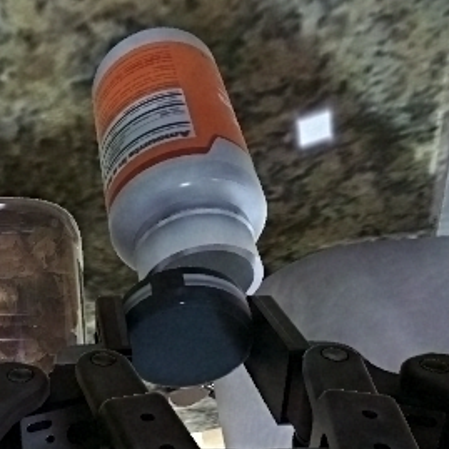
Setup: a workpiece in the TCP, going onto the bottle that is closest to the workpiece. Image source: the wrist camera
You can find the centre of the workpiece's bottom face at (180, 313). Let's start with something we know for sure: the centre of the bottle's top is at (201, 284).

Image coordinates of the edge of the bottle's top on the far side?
(207, 317)
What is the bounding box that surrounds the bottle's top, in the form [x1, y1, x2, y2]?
[141, 244, 263, 319]
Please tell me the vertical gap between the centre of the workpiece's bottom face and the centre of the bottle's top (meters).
0.0058
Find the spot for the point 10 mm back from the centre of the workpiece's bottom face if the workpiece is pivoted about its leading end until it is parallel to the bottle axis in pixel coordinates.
(186, 341)
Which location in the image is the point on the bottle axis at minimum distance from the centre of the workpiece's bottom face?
(205, 300)
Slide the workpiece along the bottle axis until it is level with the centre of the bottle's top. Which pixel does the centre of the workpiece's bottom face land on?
(177, 298)
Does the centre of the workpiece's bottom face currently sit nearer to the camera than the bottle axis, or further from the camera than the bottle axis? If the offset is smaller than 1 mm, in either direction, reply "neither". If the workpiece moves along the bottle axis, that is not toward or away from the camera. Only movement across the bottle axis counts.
Further
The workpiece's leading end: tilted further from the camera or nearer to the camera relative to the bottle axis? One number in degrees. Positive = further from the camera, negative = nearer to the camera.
+10
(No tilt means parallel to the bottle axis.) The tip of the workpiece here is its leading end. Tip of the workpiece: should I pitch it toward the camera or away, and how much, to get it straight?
Toward, 10°
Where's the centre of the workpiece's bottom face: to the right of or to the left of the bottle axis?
Left
